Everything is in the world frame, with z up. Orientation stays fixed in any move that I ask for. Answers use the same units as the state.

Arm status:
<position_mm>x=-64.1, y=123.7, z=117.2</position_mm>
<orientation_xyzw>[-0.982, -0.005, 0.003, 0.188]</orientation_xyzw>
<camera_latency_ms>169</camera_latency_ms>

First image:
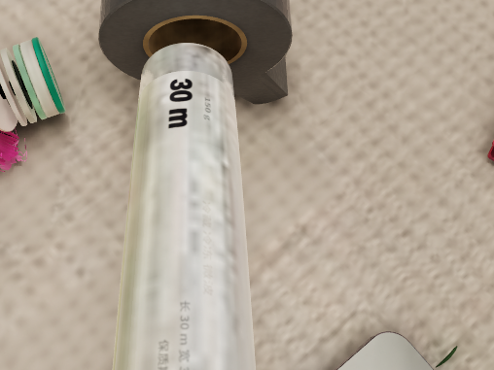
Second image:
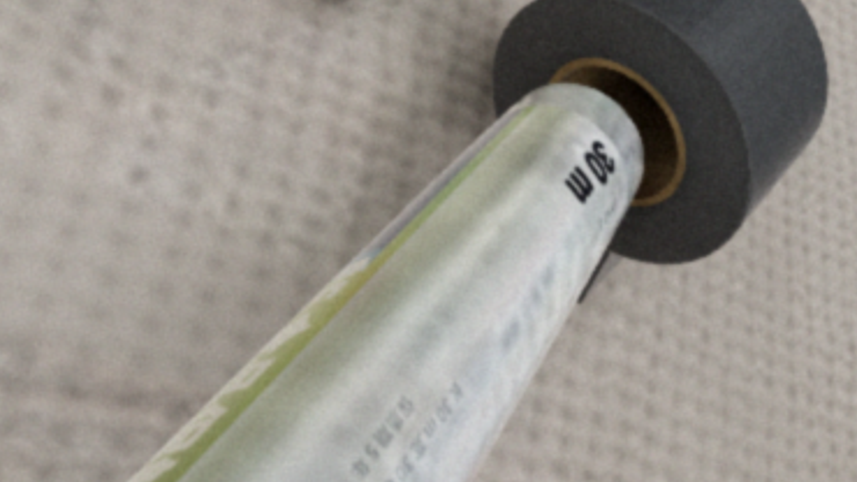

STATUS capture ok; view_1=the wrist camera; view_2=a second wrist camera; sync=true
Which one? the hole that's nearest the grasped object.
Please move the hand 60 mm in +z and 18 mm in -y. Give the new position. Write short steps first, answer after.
Now at x=-64.1, y=123.7, z=117.2
Move by x=0.0, y=-18.0, z=60.0
x: -64.1 + 0.0 = -64.1
y: 123.7 - 18.0 = 105.7
z: 117.2 + 60.0 = 177.2
=> x=-64.1, y=105.7, z=177.2
